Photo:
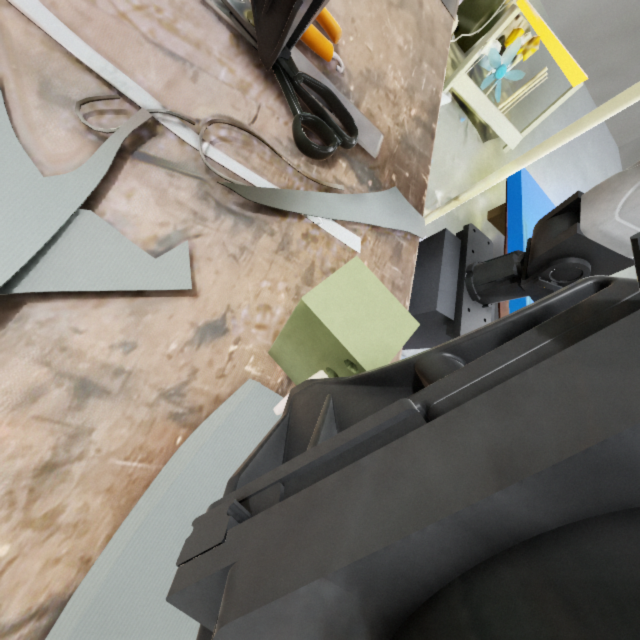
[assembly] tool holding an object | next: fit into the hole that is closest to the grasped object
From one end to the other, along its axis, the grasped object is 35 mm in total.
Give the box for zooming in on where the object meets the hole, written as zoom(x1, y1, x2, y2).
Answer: zoom(280, 320, 380, 420)
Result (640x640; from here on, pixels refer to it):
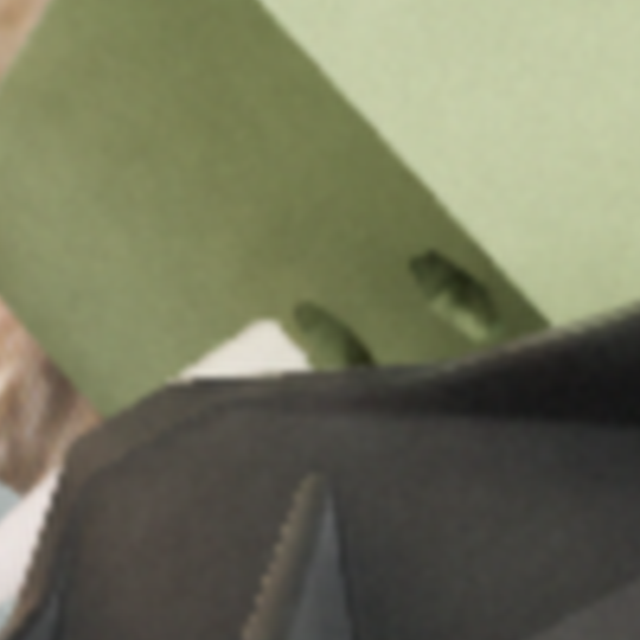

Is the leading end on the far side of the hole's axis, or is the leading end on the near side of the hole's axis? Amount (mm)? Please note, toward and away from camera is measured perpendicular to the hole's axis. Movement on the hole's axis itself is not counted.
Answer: 4 mm to the far side

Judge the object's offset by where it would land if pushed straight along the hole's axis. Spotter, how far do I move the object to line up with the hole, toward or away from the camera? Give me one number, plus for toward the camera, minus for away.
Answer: +4 mm

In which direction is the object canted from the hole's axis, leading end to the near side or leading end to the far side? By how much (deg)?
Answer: 20° to the near side

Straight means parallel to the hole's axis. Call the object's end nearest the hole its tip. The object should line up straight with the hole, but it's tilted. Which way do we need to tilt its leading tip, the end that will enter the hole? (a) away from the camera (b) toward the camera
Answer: a

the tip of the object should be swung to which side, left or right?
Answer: left

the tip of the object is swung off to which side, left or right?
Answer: right
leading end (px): (300, 351)
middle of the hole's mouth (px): (335, 343)
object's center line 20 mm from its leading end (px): (110, 483)
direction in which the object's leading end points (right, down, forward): [0.83, -0.55, 0.11]
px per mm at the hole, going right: 11.8
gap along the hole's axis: 1 mm
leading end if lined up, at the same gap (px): (324, 354)
